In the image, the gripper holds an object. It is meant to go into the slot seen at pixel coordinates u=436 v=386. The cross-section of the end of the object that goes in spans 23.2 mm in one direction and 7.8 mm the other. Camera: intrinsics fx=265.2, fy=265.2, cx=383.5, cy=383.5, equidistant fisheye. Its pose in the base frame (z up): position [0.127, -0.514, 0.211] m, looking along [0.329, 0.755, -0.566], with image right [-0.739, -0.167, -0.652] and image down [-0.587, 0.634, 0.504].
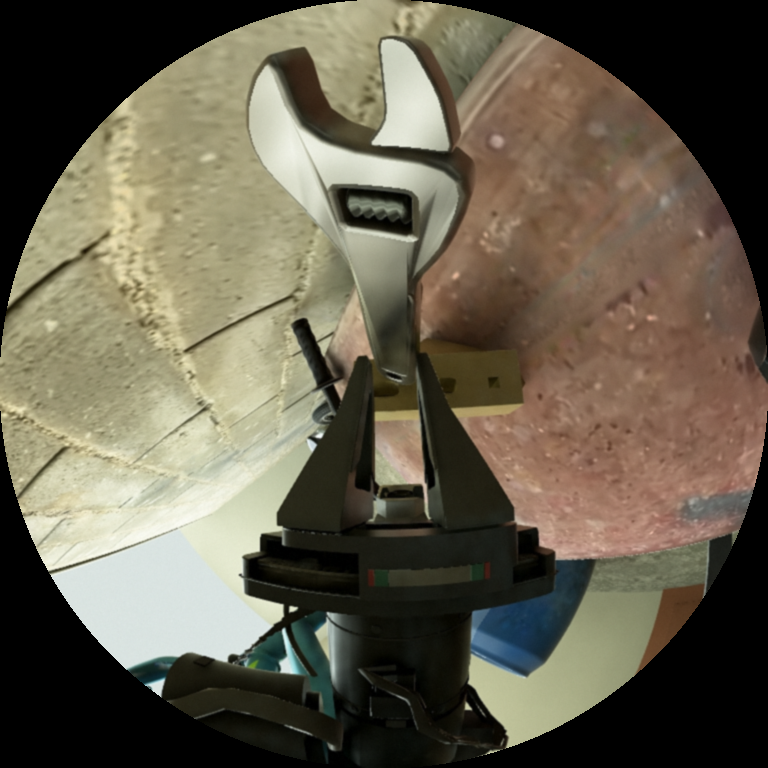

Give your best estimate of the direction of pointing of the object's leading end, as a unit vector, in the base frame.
[0.09, 0.89, -0.45]

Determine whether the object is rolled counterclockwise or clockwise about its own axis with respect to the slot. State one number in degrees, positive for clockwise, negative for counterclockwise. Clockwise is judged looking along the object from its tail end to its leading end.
21

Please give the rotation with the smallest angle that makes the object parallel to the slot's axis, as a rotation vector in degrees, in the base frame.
[-6, 3, 4]

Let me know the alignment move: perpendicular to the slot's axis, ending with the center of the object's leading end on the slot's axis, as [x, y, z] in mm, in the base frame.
[-19.2, -7.1, -10.9]

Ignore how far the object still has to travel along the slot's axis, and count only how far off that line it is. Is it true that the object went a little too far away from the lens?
Yes

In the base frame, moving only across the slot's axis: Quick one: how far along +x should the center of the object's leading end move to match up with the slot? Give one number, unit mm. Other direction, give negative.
-19.2

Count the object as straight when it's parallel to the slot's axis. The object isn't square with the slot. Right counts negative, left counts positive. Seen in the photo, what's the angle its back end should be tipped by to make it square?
8°

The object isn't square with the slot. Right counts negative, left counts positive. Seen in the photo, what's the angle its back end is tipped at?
-8°

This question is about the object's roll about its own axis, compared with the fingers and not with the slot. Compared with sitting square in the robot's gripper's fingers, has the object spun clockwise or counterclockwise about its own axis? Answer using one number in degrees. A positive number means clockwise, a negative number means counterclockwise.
23

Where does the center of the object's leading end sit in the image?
(398, 378)

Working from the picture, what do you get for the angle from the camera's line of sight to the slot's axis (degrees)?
14

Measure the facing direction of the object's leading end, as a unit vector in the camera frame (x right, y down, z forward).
[0.08, 0.28, 0.96]

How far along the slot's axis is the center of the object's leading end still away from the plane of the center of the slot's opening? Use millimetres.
Hard to tell from nearly end-on: about 7 to 26 mm. A look from the side would help.

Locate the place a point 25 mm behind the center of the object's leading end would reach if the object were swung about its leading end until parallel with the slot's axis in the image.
(390, 365)

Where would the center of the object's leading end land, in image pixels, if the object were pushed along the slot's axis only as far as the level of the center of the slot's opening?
(401, 384)
